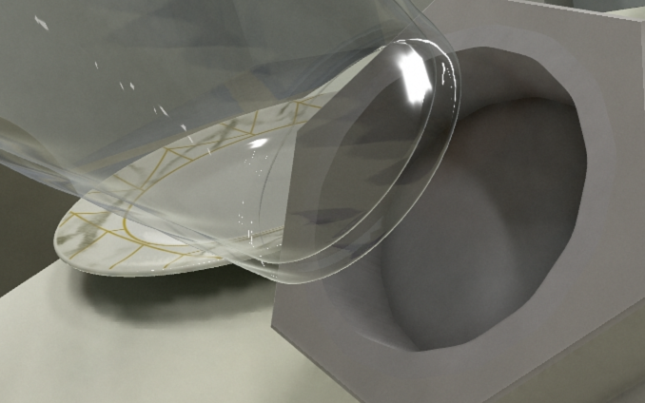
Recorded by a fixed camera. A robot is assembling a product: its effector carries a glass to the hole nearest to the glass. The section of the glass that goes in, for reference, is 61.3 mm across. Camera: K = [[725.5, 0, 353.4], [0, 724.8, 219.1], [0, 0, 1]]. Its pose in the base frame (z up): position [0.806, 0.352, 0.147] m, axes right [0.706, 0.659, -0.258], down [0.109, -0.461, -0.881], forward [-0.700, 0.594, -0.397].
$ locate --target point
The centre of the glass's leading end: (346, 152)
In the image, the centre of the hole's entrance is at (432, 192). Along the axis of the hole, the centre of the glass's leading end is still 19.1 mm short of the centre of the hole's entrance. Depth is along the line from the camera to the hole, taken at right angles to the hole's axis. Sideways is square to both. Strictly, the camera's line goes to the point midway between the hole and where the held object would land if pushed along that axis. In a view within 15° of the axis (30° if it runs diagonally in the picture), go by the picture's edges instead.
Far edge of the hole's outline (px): (342, 139)
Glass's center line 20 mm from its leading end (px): (269, 95)
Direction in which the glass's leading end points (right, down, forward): [0.69, 0.46, 0.56]
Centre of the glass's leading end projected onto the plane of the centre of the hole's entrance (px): (404, 186)
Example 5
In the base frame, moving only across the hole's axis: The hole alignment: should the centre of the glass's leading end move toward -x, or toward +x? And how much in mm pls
+x, 7.9 mm
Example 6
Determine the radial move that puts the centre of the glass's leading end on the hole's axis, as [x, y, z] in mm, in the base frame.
[7.9, -0.4, -0.4]
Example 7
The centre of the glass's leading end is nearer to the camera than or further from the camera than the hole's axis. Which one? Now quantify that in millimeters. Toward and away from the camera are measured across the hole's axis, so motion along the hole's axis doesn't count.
Further, 7.7 mm
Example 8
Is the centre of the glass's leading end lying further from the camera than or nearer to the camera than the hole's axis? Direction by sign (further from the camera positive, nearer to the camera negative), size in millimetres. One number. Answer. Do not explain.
+7.7
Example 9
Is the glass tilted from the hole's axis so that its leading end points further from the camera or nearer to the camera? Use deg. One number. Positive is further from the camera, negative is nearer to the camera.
-11
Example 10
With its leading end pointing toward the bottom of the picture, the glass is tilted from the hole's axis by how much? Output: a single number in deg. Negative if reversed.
+5
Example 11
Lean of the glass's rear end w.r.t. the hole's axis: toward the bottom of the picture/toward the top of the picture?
Up
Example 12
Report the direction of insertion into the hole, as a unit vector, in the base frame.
[0.00, 0.69, -0.72]
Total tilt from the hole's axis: 12 deg
